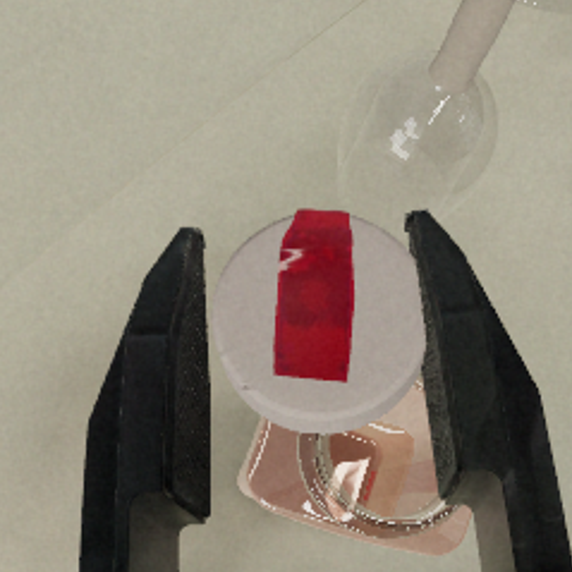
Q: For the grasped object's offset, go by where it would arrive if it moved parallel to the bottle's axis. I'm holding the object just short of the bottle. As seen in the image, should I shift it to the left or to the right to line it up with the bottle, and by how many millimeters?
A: To the right, 18.9 mm
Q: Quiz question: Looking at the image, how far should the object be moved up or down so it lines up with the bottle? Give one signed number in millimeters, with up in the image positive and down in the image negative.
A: -20.6 mm
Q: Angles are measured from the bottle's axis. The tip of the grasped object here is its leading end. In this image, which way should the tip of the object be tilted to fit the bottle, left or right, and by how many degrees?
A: Left, 10 degrees
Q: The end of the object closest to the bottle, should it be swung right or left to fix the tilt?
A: It should be swung left.
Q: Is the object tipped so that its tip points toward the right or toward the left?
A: Its tip points toward the right.
